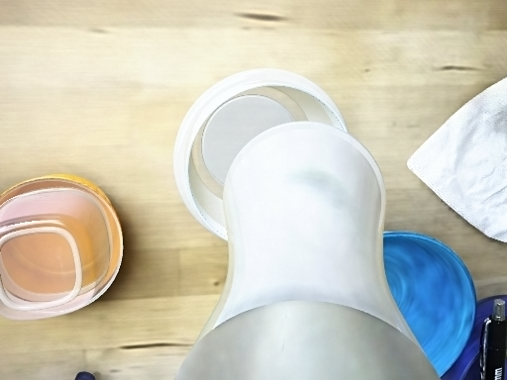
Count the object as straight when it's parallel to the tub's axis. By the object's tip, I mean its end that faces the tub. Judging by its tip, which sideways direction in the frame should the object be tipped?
Left
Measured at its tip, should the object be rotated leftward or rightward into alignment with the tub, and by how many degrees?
Leftward, 14°
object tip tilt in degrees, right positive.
14
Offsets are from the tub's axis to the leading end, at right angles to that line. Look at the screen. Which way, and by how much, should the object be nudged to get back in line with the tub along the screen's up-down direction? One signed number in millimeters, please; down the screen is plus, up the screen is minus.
+4 mm
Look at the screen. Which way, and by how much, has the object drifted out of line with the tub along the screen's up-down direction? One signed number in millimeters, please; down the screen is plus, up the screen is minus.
-4 mm
